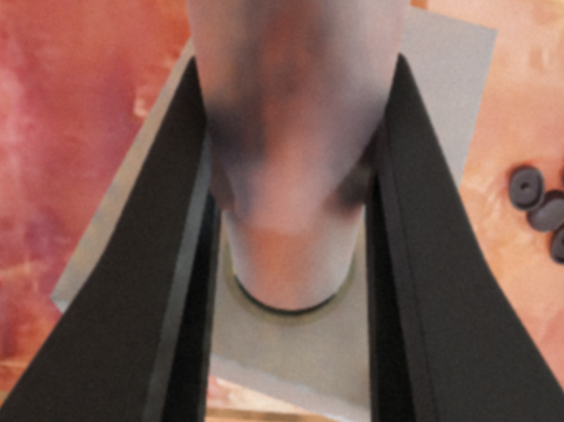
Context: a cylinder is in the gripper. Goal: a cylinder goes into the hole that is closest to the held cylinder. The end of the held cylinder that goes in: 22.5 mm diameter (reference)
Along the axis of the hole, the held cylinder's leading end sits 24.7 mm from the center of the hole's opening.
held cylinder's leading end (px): [291, 251]
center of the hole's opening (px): [289, 260]
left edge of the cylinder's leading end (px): [232, 247]
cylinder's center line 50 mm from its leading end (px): [295, 105]
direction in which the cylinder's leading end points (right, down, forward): [-0.02, 0.49, 0.87]
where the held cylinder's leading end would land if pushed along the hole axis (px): [287, 293]
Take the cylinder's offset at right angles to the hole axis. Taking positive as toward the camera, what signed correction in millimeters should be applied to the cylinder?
-7.7 mm
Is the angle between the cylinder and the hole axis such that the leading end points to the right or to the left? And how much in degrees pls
right, 1 deg
